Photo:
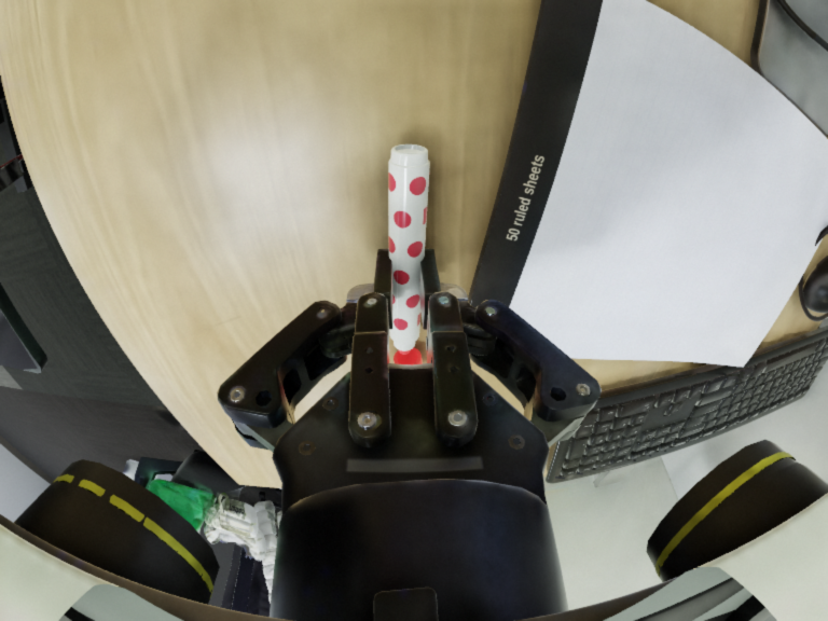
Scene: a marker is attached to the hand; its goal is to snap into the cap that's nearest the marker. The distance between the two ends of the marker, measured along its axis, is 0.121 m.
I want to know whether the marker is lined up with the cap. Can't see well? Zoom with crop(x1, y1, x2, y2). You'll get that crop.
crop(340, 270, 460, 390)
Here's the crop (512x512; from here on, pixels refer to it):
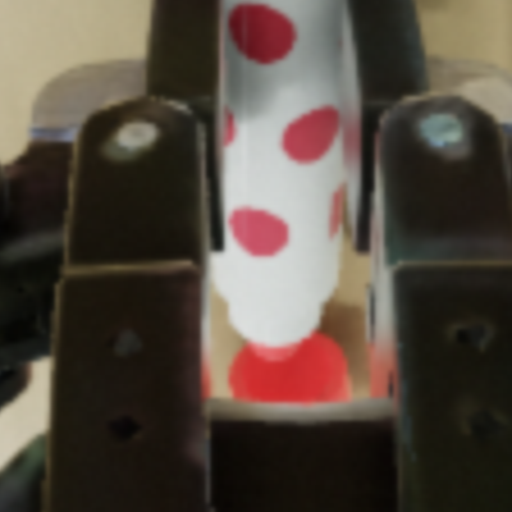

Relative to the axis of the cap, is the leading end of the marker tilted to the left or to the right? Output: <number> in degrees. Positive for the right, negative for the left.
-9

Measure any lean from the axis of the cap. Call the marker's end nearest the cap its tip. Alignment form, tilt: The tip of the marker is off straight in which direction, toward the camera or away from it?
The tip is off straight by 2° away from the camera.

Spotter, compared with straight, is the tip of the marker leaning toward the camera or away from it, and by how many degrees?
Away from the camera, 2°

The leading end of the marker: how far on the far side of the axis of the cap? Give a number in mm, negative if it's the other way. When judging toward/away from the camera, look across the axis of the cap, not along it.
-3
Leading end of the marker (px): (273, 348)
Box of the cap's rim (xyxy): [242, 338, 331, 406]
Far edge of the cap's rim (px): (280, 338)
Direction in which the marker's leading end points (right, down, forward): [-0.03, 0.75, 0.67]
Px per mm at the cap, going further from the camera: 5.1
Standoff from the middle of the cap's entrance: 8 mm
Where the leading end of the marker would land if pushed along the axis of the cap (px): (281, 387)
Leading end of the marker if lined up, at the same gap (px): (279, 333)
